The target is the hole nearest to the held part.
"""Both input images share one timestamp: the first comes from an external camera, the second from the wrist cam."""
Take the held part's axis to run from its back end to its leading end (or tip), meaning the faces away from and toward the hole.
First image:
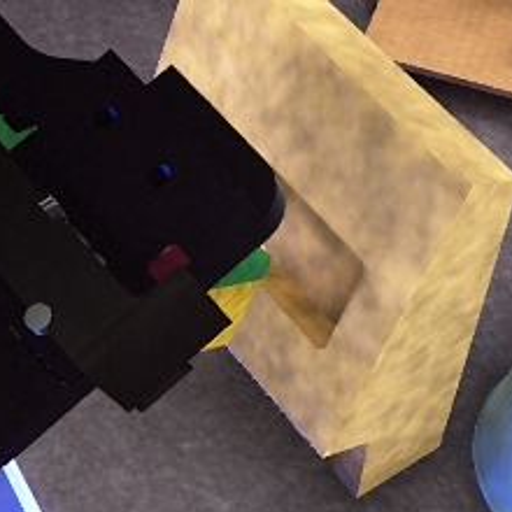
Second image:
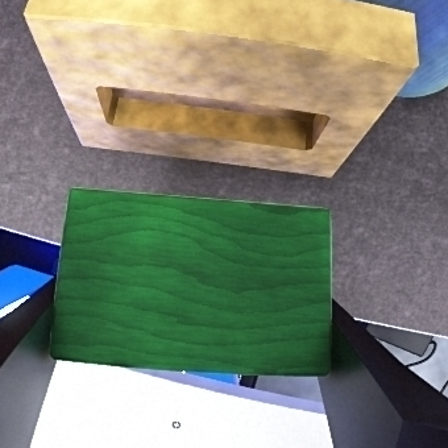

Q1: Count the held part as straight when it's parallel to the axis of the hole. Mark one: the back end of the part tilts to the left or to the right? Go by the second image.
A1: right

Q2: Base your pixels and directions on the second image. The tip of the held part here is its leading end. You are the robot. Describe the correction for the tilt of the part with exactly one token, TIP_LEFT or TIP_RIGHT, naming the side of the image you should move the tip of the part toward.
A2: TIP_RIGHT

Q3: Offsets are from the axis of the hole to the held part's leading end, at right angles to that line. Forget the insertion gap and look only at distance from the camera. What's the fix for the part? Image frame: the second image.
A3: Move it away from the camera.

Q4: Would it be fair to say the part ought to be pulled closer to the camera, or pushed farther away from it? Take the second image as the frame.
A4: pushed

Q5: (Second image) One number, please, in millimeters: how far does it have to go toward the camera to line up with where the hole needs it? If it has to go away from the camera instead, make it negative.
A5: -9.2 mm

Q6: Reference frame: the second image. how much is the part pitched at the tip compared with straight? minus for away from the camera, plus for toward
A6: -2.2°

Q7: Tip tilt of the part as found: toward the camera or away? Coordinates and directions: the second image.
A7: As found, the tip is tilted 2.2° away from the camera.

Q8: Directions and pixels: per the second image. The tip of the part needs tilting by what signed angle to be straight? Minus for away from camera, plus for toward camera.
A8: +2.2°
